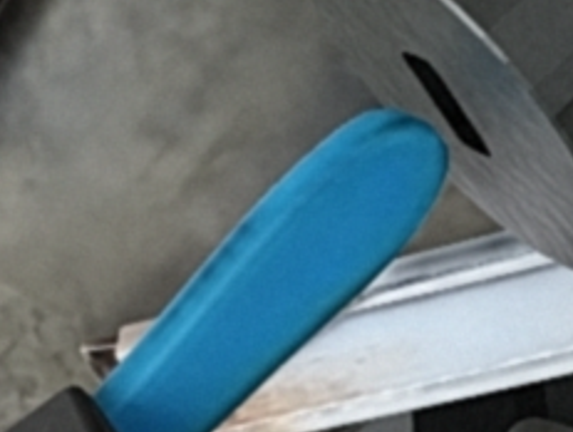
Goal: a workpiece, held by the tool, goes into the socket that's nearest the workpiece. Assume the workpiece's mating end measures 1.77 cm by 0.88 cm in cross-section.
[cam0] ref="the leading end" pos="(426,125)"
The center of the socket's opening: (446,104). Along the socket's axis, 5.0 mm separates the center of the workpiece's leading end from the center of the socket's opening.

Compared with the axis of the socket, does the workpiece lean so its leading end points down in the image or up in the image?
up

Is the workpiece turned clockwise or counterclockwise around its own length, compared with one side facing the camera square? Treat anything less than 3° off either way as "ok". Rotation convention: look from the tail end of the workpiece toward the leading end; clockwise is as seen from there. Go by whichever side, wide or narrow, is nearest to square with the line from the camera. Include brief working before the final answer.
Across its leading end, its midline runs from (407,102) to (445,147)
Square to the camera, that would run from (402,102) to (450,147)
So it's rolled about 28° clockwise
=> clockwise

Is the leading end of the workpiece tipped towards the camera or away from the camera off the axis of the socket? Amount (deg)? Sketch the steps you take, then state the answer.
If it were straight, the workpiece would be seen about 76° from end-on
It's seen about 77° from end-on
Its tail end leans 77 - 76 = 1° away from the camera, so its leading end points towards the camera
=> 1° towards
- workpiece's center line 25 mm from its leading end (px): (301,258)
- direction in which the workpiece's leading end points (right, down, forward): [0.69, -0.73, 0.02]
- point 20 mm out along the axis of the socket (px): (341,198)
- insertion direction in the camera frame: [0.75, -0.67, 0.02]
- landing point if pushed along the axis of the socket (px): (453,101)
